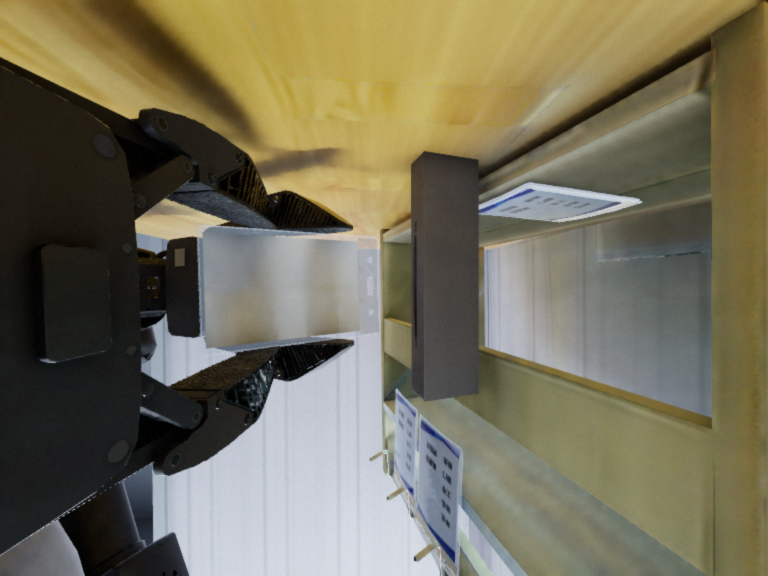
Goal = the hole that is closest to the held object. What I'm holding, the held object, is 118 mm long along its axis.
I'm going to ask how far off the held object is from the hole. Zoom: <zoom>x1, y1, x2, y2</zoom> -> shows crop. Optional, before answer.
<zoom>130, 150, 440, 460</zoom>
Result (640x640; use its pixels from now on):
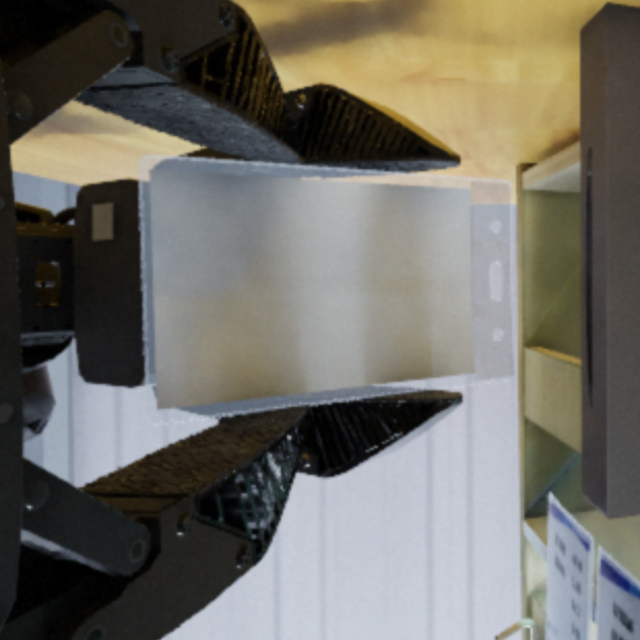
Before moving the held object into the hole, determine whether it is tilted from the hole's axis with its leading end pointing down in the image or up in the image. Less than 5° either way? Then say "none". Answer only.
none
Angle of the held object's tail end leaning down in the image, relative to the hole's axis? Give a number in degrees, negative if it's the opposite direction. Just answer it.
1.1
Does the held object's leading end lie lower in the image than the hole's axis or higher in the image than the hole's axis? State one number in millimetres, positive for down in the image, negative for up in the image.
0.7
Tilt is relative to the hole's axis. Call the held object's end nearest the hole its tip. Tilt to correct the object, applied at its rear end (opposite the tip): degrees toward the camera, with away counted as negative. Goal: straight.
-12.4°
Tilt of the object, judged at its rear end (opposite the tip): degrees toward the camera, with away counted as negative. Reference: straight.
12.4°
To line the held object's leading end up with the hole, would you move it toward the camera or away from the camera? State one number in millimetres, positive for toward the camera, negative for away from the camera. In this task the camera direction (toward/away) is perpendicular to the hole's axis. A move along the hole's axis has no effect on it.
21.5
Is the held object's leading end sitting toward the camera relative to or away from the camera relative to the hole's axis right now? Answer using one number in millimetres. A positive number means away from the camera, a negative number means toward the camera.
21.5
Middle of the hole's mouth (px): [588, 277]
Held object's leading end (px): [513, 280]
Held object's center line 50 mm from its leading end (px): [383, 283]
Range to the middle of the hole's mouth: 21.2 cm
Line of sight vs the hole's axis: 65.2°
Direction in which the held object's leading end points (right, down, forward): [0.86, -0.03, 0.51]
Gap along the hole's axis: 21.0 mm
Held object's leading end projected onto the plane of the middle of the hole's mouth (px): [565, 279]
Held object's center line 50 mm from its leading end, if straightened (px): [377, 280]
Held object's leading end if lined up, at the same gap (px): [532, 278]
